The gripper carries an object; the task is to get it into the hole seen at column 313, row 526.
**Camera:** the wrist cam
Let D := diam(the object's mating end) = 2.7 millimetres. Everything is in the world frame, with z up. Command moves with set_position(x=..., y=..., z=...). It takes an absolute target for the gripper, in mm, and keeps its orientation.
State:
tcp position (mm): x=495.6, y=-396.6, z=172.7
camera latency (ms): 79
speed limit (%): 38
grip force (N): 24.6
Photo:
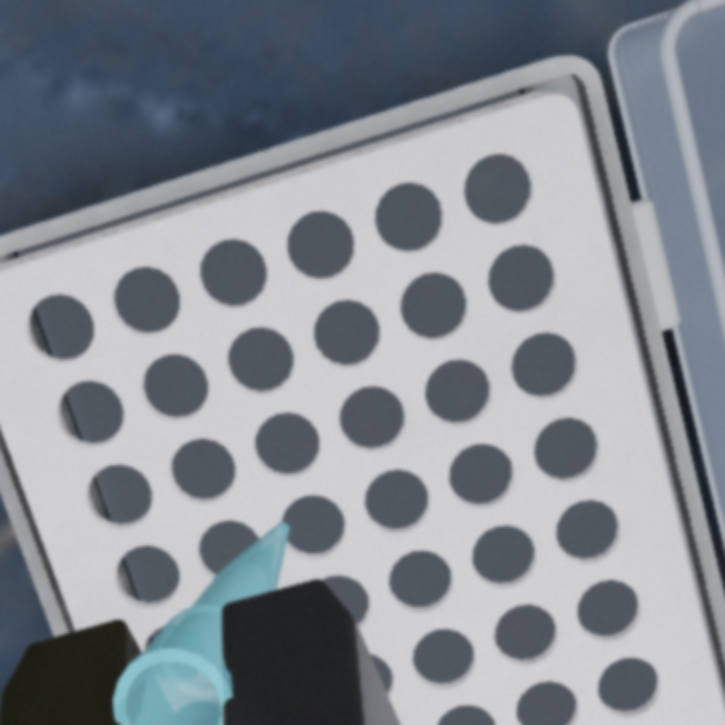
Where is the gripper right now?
x=495.6, y=-396.6, z=172.7
